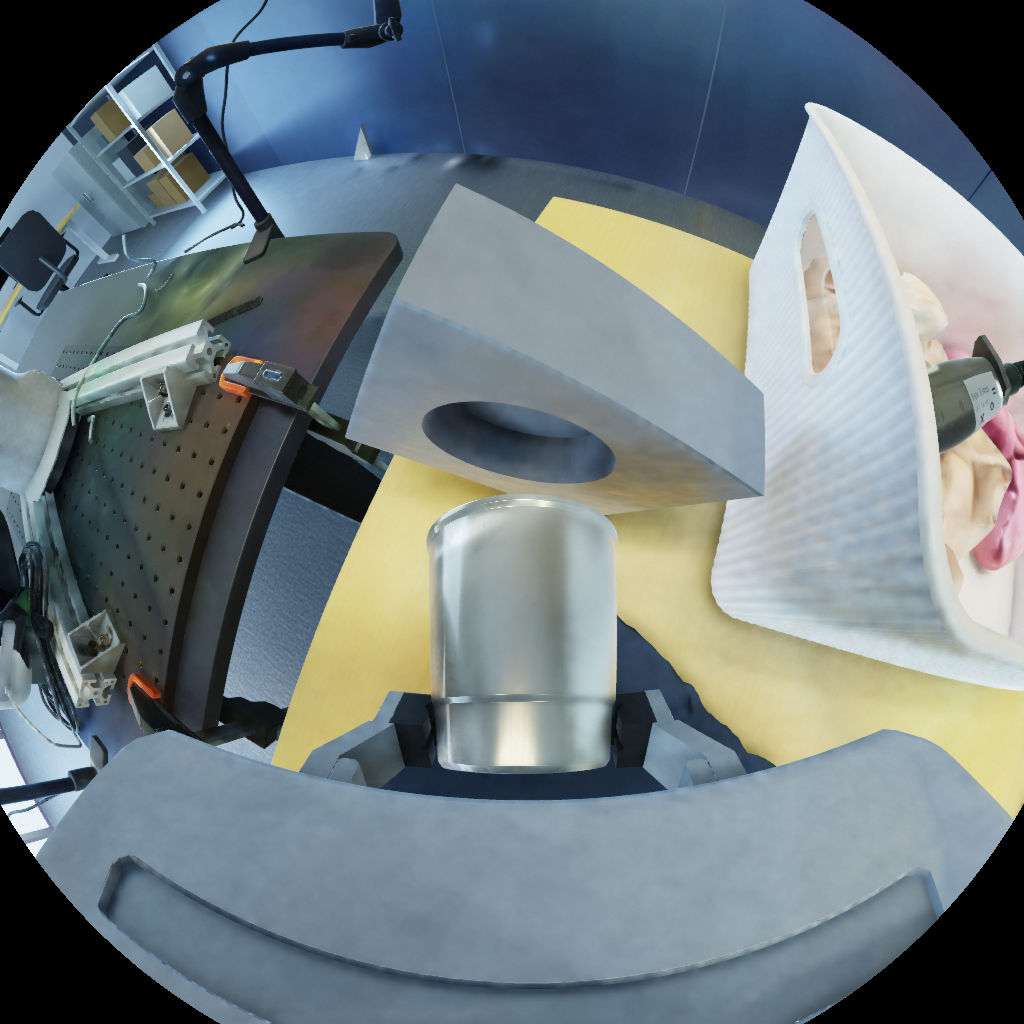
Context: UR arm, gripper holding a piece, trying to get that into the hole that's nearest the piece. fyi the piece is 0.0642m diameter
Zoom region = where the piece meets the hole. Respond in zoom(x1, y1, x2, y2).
zoom(310, 340, 900, 930)
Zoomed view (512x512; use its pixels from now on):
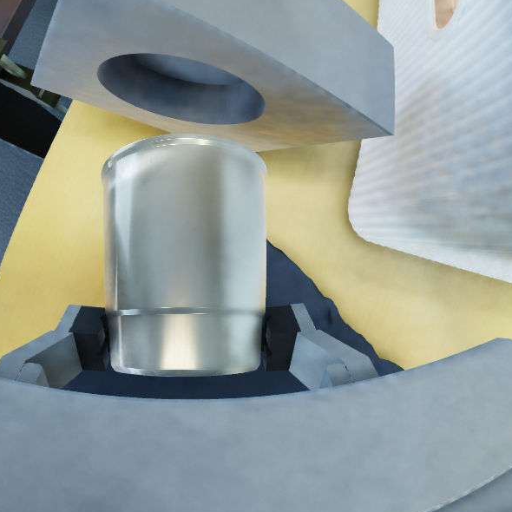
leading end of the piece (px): (184, 180)
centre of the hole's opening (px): (179, 95)
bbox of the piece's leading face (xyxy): [101, 131, 266, 212]
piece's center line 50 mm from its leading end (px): (185, 310)
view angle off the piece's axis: 62 degrees
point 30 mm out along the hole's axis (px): (163, 168)
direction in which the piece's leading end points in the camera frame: [0.00, -0.84, 0.55]
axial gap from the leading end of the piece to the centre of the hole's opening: 32.1 mm
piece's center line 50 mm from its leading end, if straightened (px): (156, 304)
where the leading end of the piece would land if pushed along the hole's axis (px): (200, 103)

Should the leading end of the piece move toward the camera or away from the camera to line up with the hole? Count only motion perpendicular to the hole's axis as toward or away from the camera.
toward

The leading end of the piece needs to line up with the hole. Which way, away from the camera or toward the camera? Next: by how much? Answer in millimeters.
toward, 4.4 mm

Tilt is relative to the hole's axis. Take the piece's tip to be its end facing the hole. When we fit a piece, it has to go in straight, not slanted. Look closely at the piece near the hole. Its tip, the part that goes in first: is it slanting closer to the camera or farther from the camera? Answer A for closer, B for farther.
B

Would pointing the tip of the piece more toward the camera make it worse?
No

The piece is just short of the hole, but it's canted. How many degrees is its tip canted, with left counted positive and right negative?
+11°

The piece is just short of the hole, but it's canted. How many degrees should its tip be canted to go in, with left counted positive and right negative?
-11°
